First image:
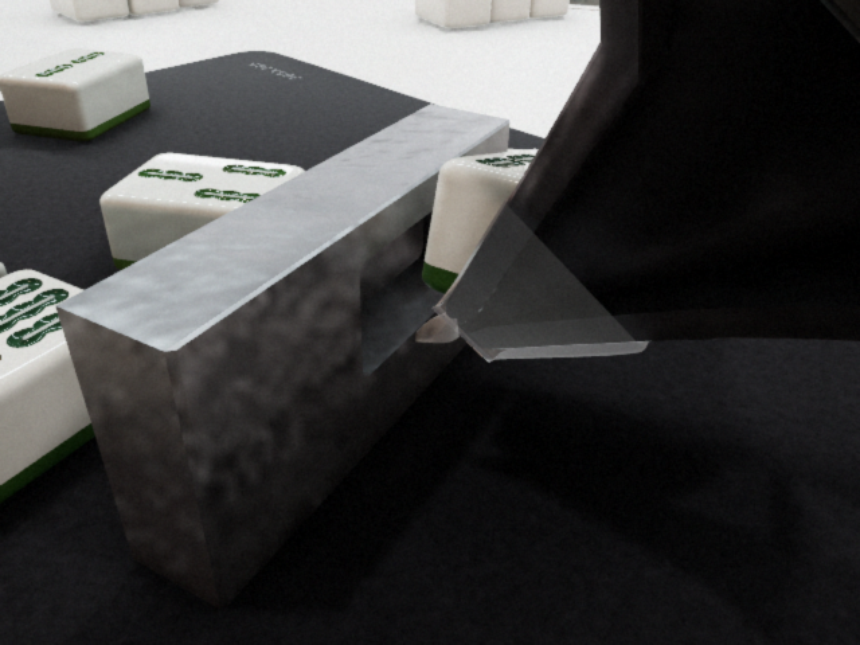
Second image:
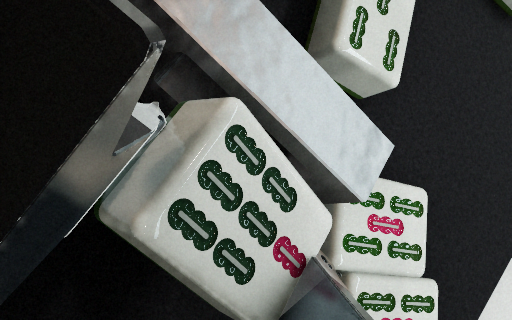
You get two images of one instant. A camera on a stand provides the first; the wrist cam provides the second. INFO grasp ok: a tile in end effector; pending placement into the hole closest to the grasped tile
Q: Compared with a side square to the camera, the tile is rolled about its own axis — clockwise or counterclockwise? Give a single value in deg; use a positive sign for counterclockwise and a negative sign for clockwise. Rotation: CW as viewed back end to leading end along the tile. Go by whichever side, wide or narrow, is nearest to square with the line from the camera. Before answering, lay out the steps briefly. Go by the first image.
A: Across its leading end, its midline runs from (469, 264) to (490, 151)
Square to the camera, that would run from (464, 265) to (495, 152)
So it's rolled about 12° counterclockwise
Final answer: 12
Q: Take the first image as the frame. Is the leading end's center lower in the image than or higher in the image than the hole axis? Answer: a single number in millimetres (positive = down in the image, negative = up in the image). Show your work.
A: Leading end at (479, 209), hole at (428, 268)
Gap along the axis ≈ 5.9 mm
Pushed straight in, it lands at (452, 202)
Its miss has a component of 70.4 px up in the image
Scale that way ≈ 5.3 px/mm
Offset = 70.4 / 5.3 = 13.3 mm
Final answer: -13.3
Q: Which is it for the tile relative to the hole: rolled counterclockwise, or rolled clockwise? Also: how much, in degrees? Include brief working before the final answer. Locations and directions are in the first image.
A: Across its leading end, its midline runs from (469, 264) to (490, 151)
Matched to the hole, that would run from (476, 259) to (484, 154)
So it's rolled about 16° clockwise
Final answer: 16° clockwise
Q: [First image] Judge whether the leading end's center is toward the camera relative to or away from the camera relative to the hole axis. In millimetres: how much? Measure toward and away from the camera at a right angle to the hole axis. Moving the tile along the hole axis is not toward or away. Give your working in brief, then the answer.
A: The first image: leading end at (479, 209), hole at (428, 268)
The second image: leading end at (263, 160), hole at (231, 126)
Let g be the gap along the axis, d the offset away from the first image's camera, and s the offset downward in the first image
s ≈ -13.3 mm
In the first image it looks 6.0 mm out along the axis: 0.91 g + 0.42 d + 0.02 s = 6.0
In the second image it looks 10.9 mm across the axis (right is positive): 0.72 d - 0.69 s = 10.9
Solving: g = 5.8 mm, d = 2.4 mm
Final answer: 2.4 mm away
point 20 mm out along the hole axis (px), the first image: (525, 298)
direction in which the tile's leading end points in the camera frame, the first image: [-0.87, -0.30, 0.39]
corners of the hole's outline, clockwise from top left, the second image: (180, 48), (316, 177), (269, 183), (151, 79)
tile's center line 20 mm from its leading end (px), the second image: (217, 228)
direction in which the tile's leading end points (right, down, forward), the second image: [0.52, -0.76, 0.39]
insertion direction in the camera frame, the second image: [0.51, -0.76, 0.40]
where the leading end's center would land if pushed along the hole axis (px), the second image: (275, 142)
